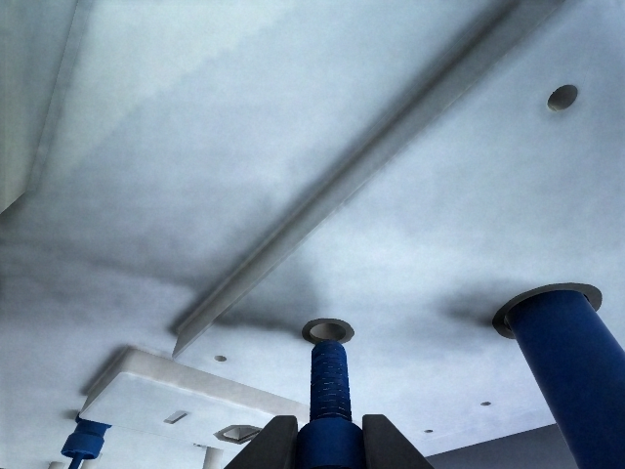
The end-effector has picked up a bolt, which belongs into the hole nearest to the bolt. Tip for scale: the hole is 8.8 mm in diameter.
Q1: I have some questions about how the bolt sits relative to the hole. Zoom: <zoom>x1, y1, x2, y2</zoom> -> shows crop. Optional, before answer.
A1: <zoom>240, 229, 480, 469</zoom>
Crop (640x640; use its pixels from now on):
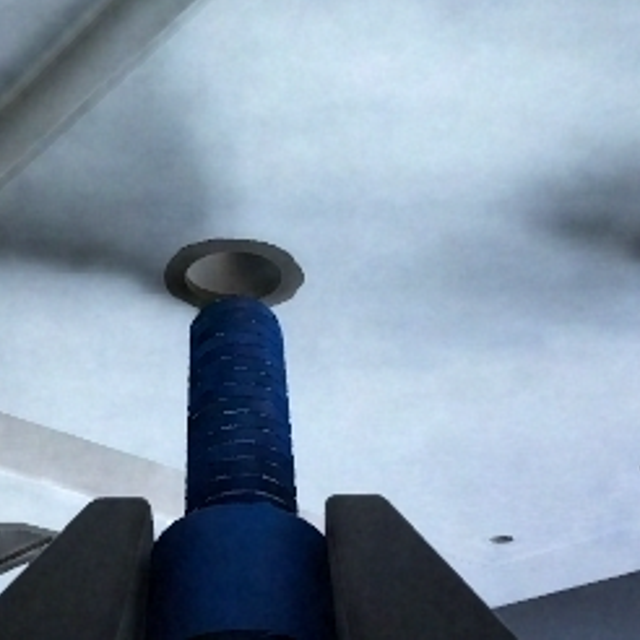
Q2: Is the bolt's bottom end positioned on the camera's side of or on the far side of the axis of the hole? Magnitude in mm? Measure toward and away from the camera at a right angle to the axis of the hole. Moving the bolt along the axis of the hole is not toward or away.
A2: far side, 1.8 mm
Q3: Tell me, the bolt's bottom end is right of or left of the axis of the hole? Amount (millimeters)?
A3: right, 0.1 mm
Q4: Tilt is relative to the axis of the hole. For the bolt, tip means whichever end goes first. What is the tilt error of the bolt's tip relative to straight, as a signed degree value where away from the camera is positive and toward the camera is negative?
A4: +17°
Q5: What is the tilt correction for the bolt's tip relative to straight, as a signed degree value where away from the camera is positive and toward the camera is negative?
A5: -17°
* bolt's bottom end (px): [236, 332]
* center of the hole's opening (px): [233, 278]
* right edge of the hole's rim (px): [282, 277]
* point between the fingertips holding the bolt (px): [256, 534]
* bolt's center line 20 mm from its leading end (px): [241, 554]
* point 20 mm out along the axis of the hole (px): [240, 519]
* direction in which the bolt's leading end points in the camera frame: [0.03, -0.44, 0.90]
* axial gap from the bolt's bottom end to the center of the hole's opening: 4.3 mm
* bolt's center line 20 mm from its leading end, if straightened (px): [243, 592]
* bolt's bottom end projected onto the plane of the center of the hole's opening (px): [234, 288]
